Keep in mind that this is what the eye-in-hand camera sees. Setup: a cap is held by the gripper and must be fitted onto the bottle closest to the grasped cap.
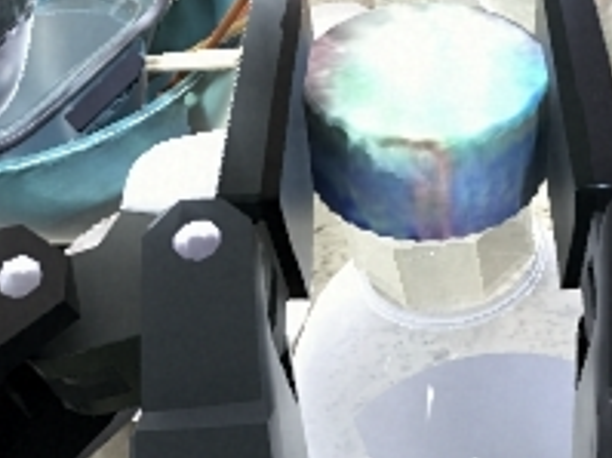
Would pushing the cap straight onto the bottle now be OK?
No. Tilt the cap's upper end 6.8 degrees left, pivoting on its bottom. Then push it straight on.

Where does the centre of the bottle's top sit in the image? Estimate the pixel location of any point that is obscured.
(433, 178)

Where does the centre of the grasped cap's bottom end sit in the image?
(427, 157)

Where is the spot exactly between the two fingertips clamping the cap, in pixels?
(423, 30)

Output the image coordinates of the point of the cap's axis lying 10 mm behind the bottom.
(425, 100)

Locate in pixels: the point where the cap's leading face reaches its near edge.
(443, 243)

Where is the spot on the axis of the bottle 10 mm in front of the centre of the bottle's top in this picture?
(423, 125)

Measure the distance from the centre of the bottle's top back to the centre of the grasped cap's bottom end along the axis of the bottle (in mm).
4.5

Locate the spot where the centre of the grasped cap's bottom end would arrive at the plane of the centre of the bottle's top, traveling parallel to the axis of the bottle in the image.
(431, 180)
